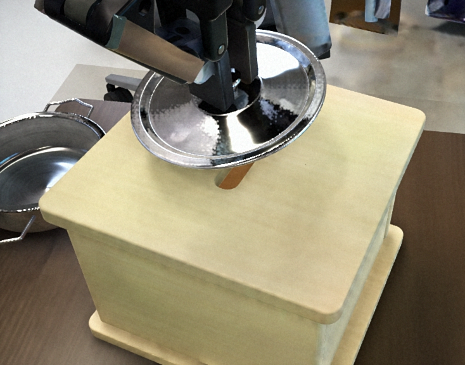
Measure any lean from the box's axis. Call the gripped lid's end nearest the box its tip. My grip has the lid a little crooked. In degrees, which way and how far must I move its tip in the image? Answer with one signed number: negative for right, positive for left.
10°

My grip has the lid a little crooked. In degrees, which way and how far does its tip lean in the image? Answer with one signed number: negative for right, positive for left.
-10°

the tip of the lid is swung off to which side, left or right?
right

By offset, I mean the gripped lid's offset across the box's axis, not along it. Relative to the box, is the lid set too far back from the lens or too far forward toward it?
Too far back from the lens, 12.2 mm.

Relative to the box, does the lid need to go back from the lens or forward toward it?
Forward toward the lens, 12.2 mm.

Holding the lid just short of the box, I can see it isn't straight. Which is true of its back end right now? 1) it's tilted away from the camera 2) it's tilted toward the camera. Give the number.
2

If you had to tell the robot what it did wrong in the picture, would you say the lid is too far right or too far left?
I'd say it's too far left.

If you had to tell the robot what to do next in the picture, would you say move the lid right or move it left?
I'd say move it right.
